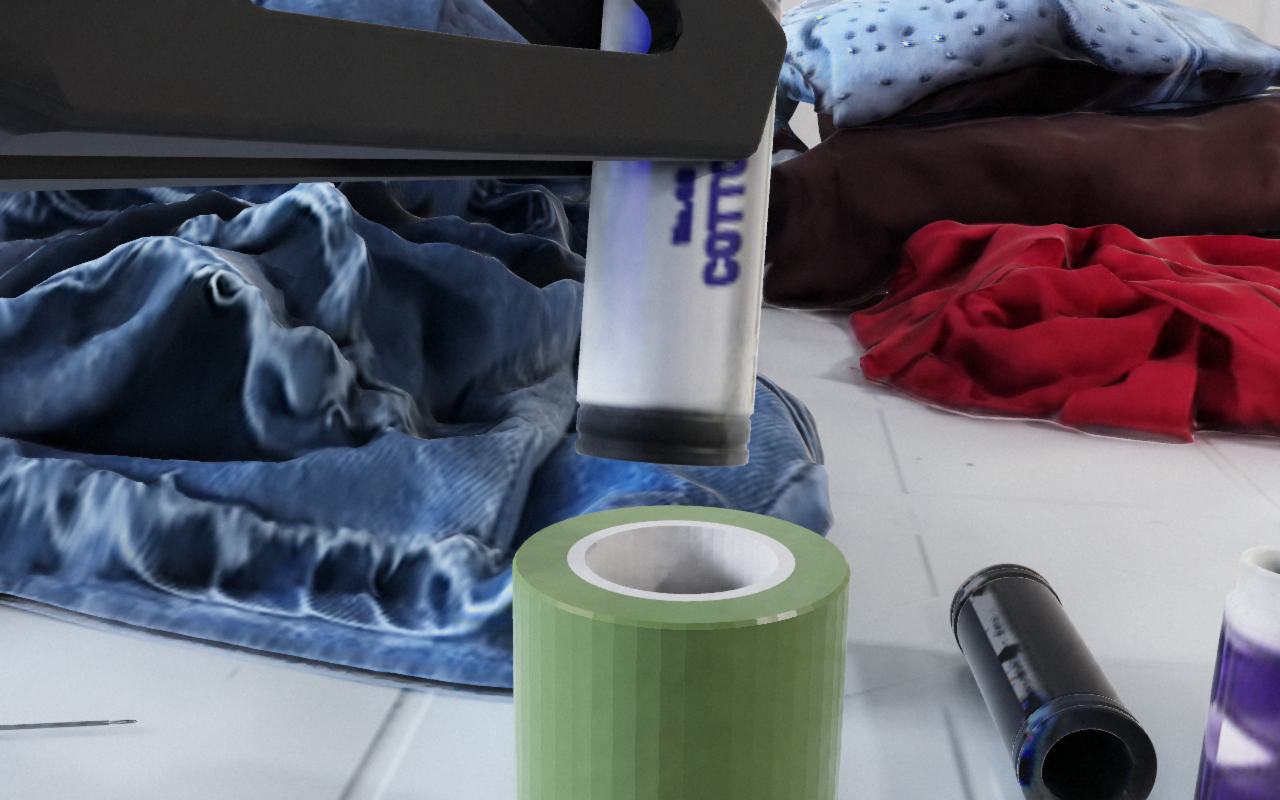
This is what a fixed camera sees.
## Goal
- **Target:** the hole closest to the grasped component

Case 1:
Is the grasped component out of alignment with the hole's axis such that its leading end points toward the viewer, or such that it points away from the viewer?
toward

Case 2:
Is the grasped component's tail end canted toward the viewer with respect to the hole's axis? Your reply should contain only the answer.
no

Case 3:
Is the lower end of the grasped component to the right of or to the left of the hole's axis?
left

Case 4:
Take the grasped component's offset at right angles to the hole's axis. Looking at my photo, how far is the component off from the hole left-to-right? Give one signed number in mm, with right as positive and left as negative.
-2.5 mm

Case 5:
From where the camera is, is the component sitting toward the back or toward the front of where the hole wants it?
front

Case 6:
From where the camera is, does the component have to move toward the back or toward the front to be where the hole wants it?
back

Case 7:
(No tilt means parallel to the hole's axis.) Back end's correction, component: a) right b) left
b

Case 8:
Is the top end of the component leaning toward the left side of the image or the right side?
Right side

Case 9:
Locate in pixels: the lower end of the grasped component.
(661, 458)

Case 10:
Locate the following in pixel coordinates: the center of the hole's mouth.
(681, 557)

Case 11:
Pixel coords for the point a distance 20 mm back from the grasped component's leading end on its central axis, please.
(673, 282)

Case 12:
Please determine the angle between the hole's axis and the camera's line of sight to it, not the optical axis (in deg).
70

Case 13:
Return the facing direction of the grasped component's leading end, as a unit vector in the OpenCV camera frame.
[-0.07, 1.00, 0.02]

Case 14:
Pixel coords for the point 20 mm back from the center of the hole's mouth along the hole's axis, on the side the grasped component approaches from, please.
(684, 392)

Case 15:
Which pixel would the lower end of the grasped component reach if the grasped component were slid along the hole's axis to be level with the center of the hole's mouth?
(659, 565)
